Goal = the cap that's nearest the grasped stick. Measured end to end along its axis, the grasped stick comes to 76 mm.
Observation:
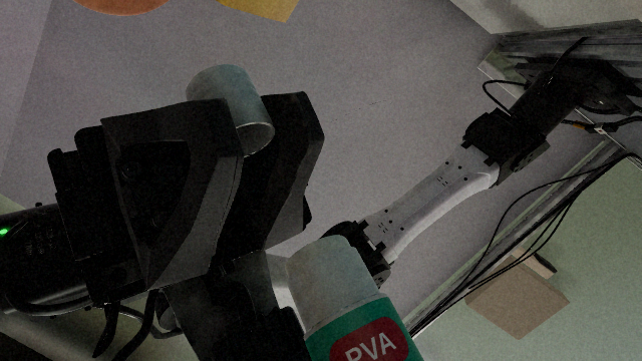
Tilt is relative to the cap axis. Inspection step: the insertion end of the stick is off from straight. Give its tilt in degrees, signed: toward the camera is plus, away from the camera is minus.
-14°
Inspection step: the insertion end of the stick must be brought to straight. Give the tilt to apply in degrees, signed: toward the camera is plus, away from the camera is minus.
14°
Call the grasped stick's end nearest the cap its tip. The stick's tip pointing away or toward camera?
away
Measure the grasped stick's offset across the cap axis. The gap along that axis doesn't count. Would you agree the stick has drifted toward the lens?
Yes
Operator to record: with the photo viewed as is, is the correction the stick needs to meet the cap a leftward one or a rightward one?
Leftward
